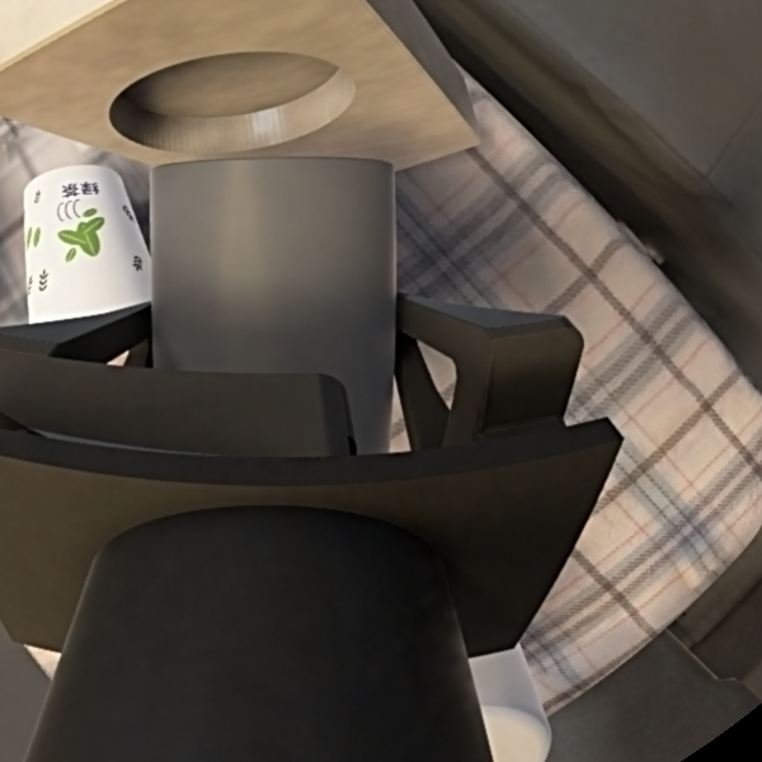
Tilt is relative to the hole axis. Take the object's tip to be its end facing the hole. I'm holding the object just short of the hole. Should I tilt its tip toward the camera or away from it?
Away from the camera.
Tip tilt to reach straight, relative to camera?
11.0° away from the camera.
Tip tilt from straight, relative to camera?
11.0° toward the camera.
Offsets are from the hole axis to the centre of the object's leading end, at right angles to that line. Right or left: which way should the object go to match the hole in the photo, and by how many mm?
Left, 9.2 mm
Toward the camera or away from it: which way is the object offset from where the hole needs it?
Away
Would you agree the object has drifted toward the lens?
No
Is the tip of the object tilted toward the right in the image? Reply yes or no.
yes
